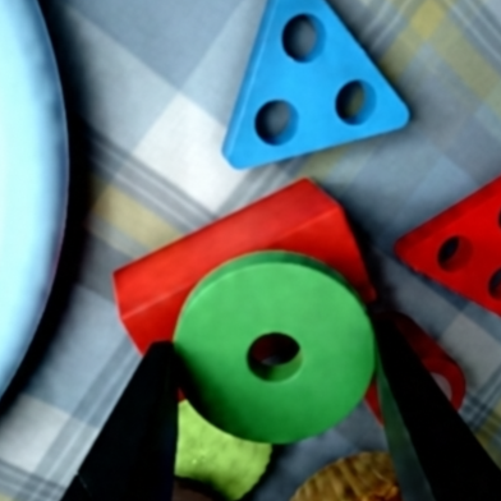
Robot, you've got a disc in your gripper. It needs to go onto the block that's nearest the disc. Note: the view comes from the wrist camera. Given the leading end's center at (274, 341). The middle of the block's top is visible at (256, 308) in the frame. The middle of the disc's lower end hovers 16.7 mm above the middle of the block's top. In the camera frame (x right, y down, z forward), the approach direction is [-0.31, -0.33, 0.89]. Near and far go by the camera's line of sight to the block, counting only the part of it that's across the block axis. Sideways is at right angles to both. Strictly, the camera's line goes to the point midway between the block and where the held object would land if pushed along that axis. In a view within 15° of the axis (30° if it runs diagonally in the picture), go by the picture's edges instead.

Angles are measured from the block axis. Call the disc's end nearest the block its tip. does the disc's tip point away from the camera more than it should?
yes
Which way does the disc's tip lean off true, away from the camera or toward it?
Away
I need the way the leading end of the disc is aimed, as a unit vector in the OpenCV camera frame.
[-0.05, -0.32, 0.95]
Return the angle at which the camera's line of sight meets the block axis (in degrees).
29 deg
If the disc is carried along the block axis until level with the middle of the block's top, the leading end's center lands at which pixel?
(257, 309)
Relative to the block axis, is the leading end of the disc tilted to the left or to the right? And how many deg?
Right, 13 deg
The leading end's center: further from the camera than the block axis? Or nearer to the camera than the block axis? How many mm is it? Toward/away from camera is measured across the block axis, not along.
Further, 0.4 mm
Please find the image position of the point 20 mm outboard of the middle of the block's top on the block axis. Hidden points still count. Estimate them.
(278, 346)
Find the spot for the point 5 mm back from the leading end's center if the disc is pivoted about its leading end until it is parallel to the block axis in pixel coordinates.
(281, 351)
